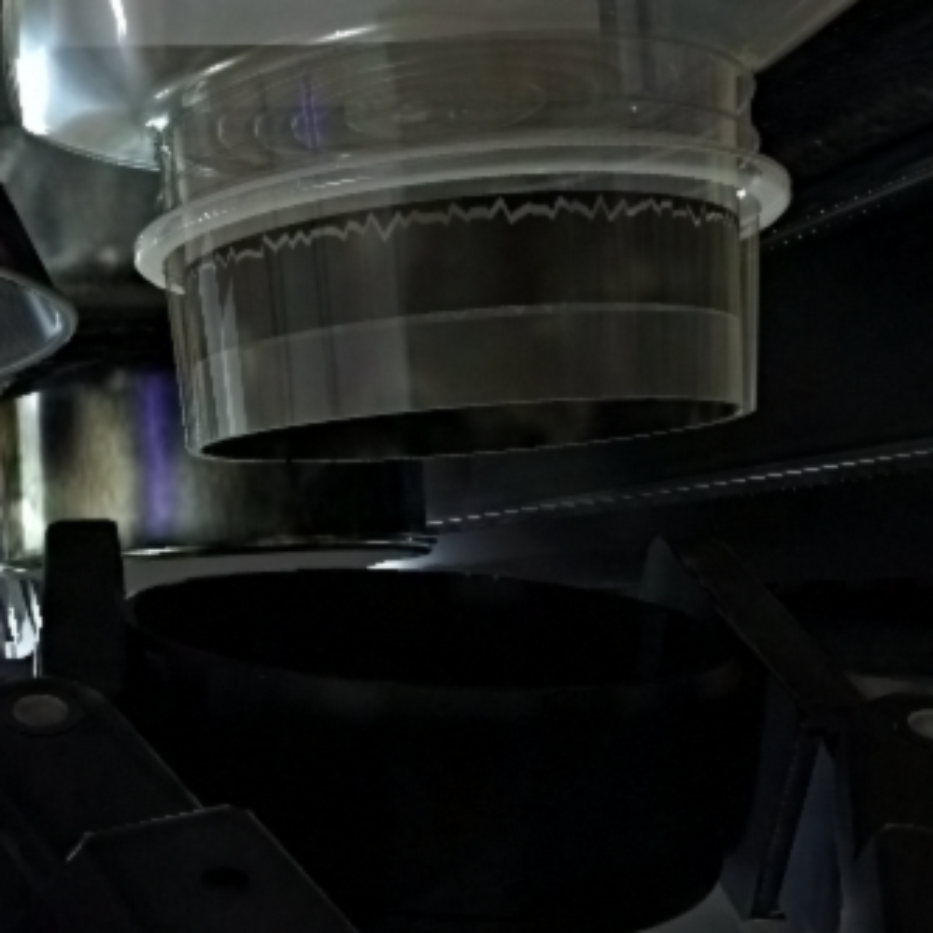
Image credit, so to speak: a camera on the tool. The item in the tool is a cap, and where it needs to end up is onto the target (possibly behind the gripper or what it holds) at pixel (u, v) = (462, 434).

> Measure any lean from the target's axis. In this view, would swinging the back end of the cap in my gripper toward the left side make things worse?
Yes

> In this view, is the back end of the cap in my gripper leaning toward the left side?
Yes

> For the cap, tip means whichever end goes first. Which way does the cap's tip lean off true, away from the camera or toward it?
Toward

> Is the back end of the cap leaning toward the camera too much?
No

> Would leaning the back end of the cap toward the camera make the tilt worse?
No

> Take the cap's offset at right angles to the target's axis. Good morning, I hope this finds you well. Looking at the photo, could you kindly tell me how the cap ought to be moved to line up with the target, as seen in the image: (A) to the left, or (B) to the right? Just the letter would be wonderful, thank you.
B

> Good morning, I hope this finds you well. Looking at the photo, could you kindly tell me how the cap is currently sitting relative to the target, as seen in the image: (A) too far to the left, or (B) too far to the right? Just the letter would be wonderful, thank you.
A

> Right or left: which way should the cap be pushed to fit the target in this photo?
It should be pushed to the right.
